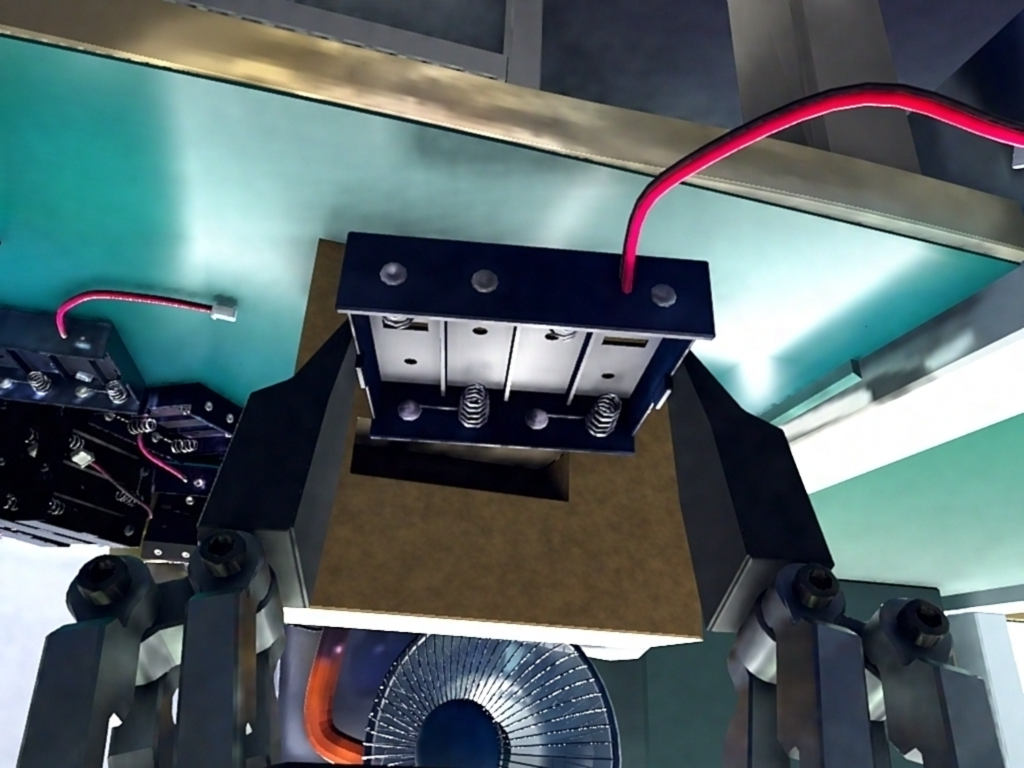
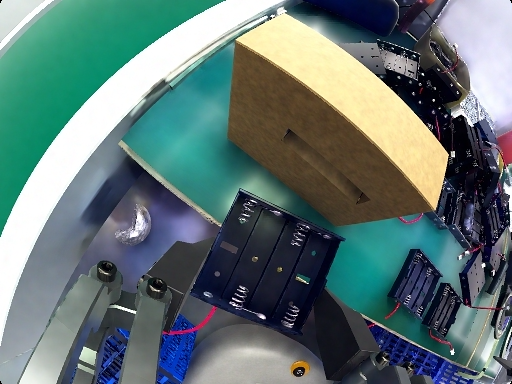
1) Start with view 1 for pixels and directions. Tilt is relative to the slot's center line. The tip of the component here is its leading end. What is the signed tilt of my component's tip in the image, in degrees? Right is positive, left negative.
14°

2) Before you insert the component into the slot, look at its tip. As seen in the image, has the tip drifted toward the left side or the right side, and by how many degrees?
The right side, 14 degrees

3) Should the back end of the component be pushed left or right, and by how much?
Right, 14°

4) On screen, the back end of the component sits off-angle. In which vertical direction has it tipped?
Up

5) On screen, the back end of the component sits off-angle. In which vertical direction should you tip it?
Down

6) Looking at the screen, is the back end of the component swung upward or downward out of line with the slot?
upward
